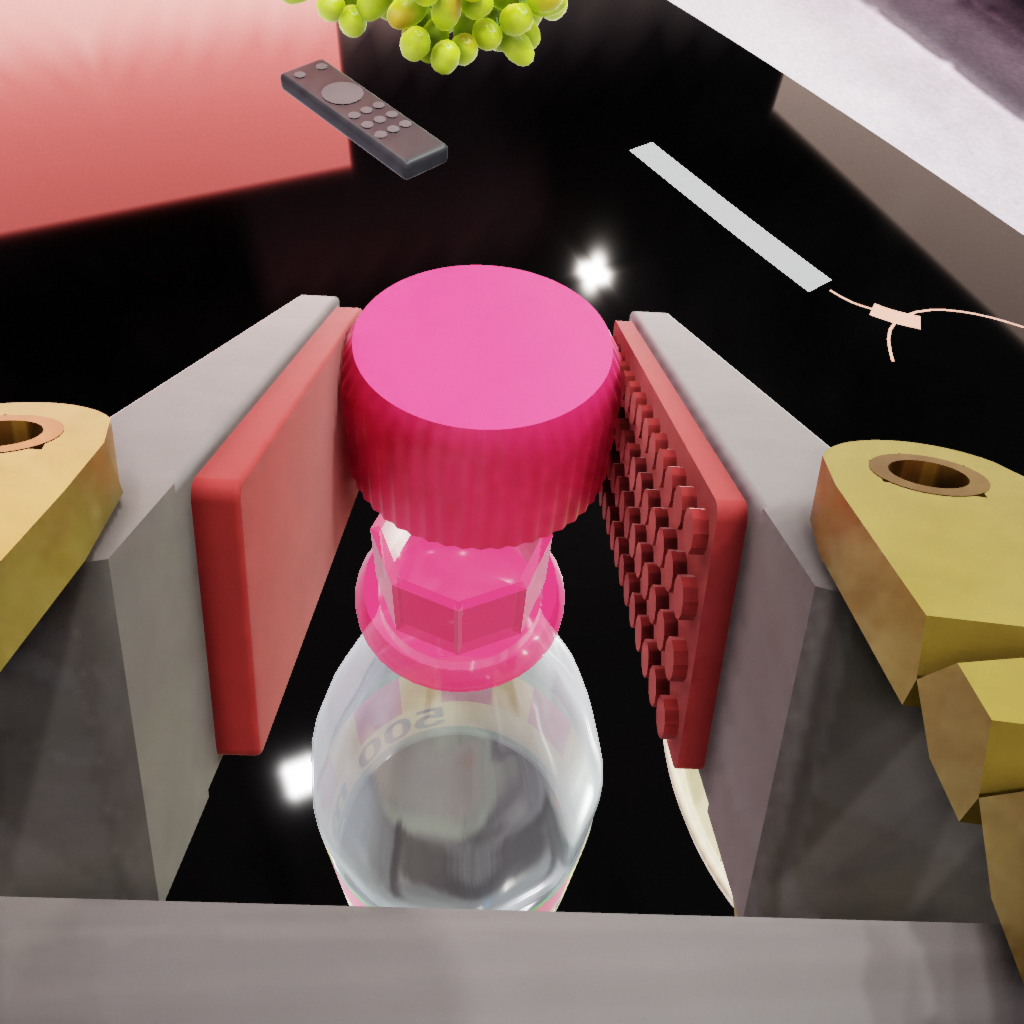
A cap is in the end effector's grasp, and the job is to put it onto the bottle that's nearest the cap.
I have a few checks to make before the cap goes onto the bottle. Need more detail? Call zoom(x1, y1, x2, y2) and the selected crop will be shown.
zoom(170, 270, 670, 770)
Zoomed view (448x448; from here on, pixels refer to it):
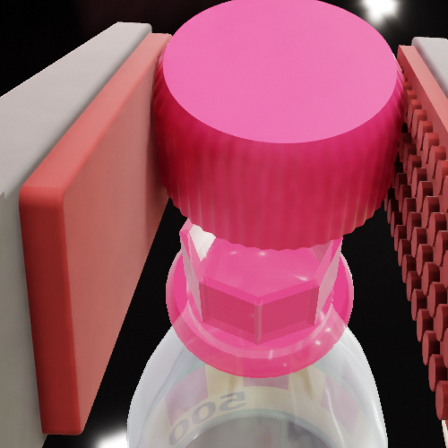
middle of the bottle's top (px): [261, 234]
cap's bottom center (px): [277, 160]
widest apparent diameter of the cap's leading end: 232 px
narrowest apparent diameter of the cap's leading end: 165 px
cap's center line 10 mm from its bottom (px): [279, 101]
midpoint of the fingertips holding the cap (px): [279, 119]
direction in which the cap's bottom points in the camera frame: [-0.06, 0.66, 0.75]
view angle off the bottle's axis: 35°
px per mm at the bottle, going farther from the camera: 5.3
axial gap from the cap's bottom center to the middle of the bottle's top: 21.0 mm
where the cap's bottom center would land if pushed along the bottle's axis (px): [273, 248]
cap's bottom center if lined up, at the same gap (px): [263, 144]
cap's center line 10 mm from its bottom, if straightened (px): [279, 106]

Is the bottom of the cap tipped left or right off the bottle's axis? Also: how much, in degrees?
0°

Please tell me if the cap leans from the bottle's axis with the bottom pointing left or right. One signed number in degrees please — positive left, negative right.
0

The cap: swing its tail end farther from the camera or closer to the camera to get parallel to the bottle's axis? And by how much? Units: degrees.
5° closer

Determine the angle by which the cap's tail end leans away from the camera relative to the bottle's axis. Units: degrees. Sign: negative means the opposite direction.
5

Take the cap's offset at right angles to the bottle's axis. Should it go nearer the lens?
No

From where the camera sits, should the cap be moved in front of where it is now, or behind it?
behind
